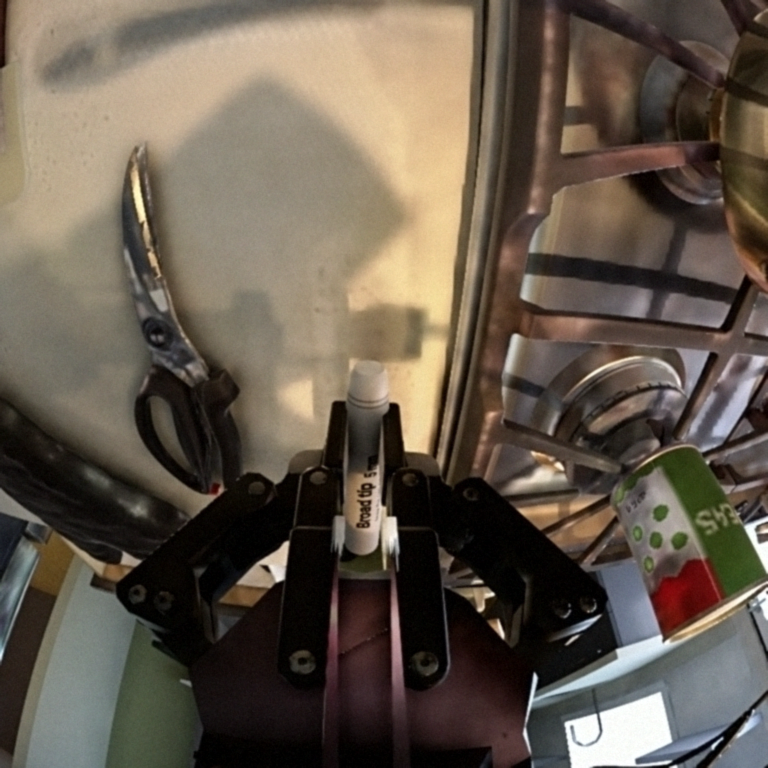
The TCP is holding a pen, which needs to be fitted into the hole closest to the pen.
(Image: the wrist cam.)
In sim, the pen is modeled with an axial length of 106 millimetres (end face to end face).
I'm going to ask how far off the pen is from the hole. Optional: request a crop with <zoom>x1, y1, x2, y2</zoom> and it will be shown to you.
<zoom>300, 460, 450, 610</zoom>
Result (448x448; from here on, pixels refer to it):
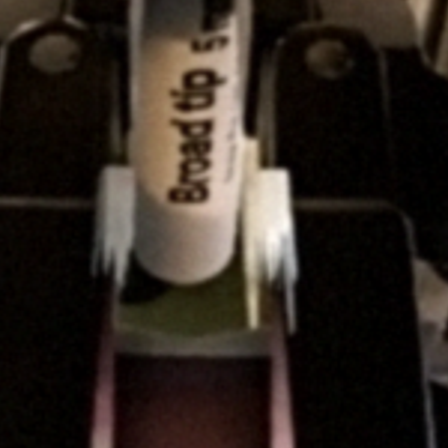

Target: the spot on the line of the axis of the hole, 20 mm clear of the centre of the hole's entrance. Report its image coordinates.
(121, 241)

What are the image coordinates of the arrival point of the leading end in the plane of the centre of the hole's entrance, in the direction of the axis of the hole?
(184, 246)

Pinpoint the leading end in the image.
(182, 242)

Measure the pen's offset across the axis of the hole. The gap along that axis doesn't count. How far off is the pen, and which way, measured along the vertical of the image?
1.8 mm toward the top

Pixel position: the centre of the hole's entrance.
(130, 254)

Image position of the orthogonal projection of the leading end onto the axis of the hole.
(127, 250)

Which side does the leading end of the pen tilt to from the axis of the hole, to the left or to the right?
Left

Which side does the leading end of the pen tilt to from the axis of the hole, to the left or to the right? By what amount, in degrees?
Left, 3°

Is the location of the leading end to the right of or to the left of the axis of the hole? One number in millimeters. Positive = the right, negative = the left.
9.9

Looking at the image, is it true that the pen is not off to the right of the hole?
No

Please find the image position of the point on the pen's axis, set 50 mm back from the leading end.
(190, 52)

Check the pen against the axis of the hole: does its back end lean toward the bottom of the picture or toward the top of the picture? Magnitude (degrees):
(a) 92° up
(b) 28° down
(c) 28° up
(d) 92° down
c

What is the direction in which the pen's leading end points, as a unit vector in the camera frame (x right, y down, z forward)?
[-0.06, 0.84, 0.53]
